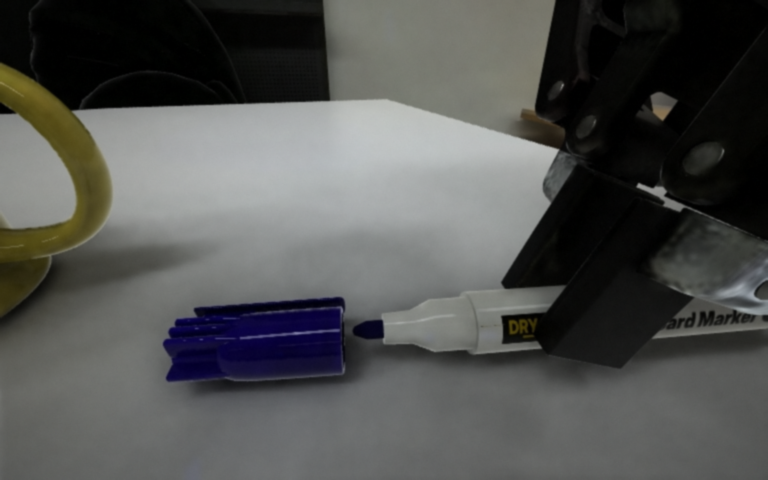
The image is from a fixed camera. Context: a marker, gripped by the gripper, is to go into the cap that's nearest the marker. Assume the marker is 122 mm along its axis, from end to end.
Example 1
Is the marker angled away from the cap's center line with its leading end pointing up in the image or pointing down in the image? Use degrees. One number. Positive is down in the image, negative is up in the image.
0
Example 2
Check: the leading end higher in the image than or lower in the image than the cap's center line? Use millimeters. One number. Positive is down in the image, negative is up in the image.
-2
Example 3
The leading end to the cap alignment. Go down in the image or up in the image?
Down
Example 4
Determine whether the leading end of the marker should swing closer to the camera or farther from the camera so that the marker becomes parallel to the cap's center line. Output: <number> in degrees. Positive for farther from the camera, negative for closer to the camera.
-1
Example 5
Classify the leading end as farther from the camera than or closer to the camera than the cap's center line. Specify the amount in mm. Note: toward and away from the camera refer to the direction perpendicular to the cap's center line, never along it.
Can't tell exactly from this view: somewhere between 11 mm closer and 9 mm farther. I'd look again from closer, or from another side.
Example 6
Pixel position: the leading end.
[352, 331]
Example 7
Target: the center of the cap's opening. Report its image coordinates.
[343, 339]
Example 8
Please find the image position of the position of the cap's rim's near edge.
[341, 339]
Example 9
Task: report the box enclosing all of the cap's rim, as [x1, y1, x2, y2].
[341, 311, 344, 368]
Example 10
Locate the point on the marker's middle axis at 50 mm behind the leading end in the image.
[549, 316]
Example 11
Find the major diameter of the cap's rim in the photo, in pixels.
57 px
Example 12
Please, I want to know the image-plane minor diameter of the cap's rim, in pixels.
3 px
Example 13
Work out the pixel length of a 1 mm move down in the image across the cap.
4.3
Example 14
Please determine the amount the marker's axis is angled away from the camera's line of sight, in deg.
88°
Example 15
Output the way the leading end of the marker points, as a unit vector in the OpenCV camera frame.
[-1.00, 0.05, -0.08]
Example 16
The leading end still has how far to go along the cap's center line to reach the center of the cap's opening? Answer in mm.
2 mm
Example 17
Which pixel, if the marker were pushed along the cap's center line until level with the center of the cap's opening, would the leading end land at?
[342, 331]
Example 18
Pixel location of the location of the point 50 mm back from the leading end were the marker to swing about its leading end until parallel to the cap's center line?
[547, 317]
